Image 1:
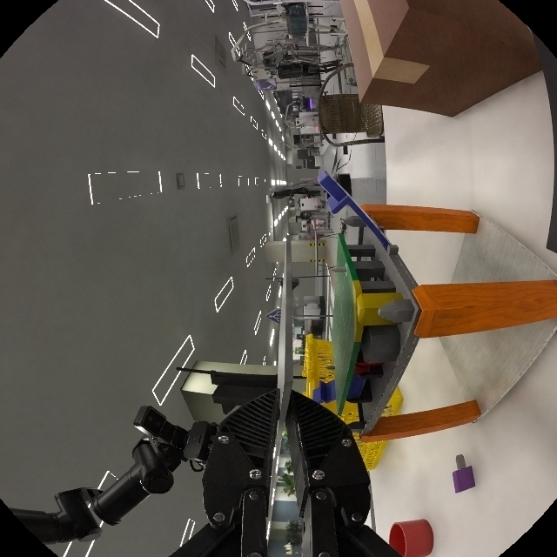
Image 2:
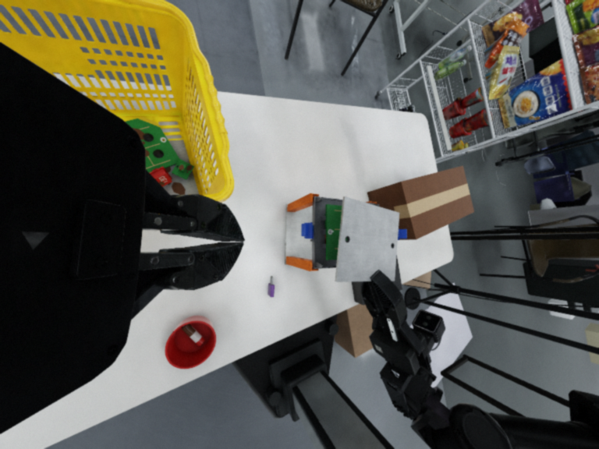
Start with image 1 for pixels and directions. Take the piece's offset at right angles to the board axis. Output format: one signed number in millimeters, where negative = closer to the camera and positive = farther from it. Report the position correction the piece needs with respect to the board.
7.0
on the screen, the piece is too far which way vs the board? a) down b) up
a
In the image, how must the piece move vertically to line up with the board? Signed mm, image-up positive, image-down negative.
+19.3 mm
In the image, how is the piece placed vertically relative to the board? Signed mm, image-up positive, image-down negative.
-19.3 mm
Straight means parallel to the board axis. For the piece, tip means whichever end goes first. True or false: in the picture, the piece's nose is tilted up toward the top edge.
False
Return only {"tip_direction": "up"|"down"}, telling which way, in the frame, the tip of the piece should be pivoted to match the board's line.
{"tip_direction": "up"}
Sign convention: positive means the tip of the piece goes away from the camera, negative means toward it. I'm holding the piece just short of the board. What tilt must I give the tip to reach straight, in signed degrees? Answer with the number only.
-7
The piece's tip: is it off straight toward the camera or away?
Away, by 7°.
